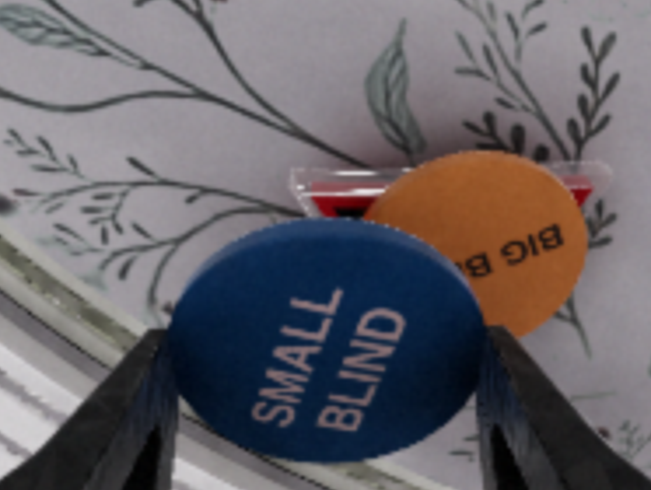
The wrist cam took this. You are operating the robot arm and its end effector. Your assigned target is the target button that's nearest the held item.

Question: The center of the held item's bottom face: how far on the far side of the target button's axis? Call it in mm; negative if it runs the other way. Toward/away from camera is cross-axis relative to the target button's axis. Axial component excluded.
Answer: -10.9
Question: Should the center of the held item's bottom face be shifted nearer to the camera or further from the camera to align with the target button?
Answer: further
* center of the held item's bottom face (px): [327, 344]
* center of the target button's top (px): [473, 268]
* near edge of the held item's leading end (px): [299, 217]
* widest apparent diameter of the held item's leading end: 309 px
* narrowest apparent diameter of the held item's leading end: 227 px
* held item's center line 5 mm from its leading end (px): [327, 365]
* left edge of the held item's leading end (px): [177, 356]
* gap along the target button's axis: 30.2 mm
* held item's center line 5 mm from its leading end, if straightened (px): [326, 365]
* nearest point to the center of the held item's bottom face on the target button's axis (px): [503, 365]
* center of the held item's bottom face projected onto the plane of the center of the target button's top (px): [330, 246]
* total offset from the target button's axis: 29.6 mm
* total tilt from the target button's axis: 2 degrees
